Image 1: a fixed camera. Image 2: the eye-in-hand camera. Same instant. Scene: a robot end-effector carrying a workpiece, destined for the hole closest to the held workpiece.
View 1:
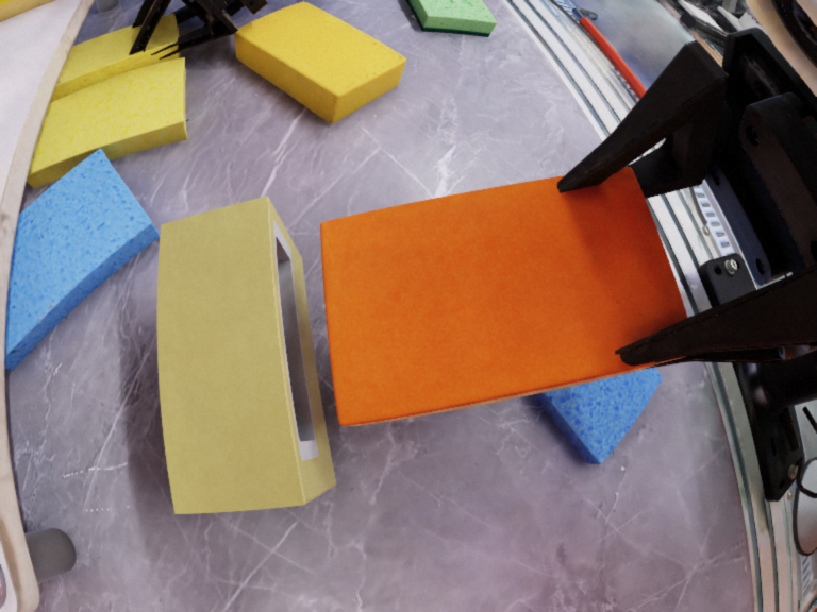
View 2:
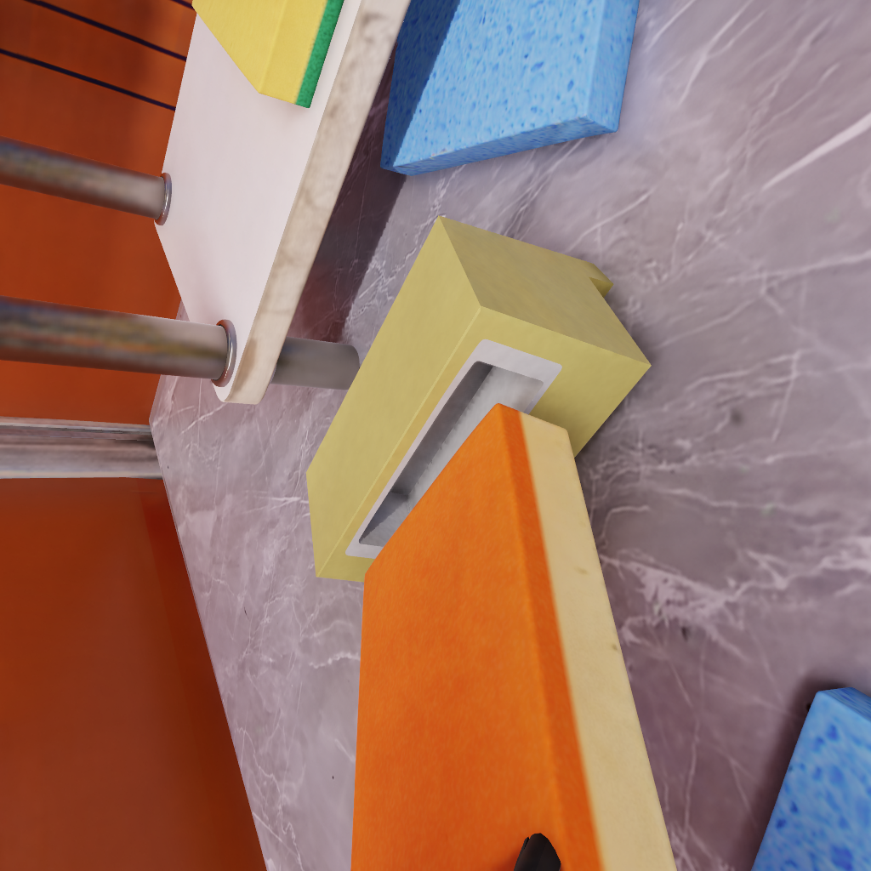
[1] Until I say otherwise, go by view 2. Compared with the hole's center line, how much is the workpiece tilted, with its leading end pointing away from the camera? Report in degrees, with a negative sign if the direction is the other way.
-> 3
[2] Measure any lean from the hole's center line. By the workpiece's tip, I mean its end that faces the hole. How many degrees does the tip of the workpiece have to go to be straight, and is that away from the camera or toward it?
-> 3°, toward the camera
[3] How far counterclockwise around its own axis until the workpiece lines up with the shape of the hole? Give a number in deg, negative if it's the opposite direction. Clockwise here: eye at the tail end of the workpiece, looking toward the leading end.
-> 1
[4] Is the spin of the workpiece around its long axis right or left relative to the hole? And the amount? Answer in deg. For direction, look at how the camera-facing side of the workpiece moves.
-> Right, 1 degree
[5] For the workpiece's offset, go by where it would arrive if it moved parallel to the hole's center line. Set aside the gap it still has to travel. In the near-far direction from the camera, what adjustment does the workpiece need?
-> Move it farther from the camera.
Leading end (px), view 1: [333, 323]
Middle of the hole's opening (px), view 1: [292, 338]
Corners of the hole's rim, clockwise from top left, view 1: [274, 234], [290, 259], [315, 440], [299, 441]
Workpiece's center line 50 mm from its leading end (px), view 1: [480, 296]
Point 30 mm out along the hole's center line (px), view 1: [377, 322]
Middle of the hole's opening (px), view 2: [443, 468]
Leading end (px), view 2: [456, 505]
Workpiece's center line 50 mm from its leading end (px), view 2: [472, 696]
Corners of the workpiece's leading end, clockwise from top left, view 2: [494, 397], [569, 428], [427, 587], [363, 569]
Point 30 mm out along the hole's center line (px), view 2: [470, 558]
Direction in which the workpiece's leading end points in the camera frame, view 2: [-0.04, -0.68, 0.73]
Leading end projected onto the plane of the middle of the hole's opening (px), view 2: [443, 463]
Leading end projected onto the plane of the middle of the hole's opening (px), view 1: [291, 331]
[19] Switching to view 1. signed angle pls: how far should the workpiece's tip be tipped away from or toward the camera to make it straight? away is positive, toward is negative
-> -10°
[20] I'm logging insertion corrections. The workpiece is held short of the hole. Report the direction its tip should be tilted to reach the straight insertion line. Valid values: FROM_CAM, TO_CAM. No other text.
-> TO_CAM
